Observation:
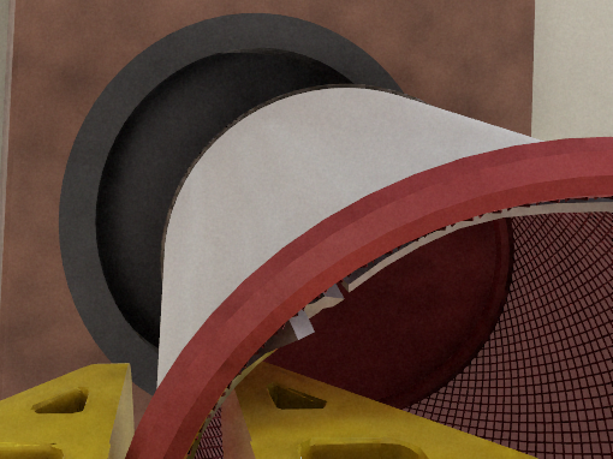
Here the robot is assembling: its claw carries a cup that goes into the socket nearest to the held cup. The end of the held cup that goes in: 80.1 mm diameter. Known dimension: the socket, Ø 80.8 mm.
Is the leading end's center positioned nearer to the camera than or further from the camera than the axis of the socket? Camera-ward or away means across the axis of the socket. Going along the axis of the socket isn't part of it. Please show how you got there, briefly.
Leading end at (336, 257), socket at (262, 215)
Gap along the axis ≈ 12.2 mm
Pushed straight in, it lands at (312, 248)
Its miss has a component of 57.5 px further from the camera
Scale that way ≈ 3.82 px/mm
Offset = 57.5 / 3.82 = 15.1 mm
=> further
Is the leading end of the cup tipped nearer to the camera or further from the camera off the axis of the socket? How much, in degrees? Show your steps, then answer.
Leading end at (336, 257)
50 mm back along its center line: (411, 366)
If it were straight, that would be at (486, 311)
The difference has a component of 47.6 px nearer to the camera
At about 5.39 px/mm, that's 47.6 / 5.39 = 8.8 mm
Its tail end leans asin(8.8 / 50) = 10° that way, so its leading end points further from the camera
=> further, 10°
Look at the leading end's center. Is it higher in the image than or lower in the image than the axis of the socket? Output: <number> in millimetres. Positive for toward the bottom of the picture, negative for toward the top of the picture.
3.7
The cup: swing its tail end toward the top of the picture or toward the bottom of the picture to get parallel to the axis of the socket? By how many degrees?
up, 14°
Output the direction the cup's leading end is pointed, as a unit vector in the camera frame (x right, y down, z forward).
[0.01, -0.16, 0.99]
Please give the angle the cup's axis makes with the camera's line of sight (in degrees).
24°
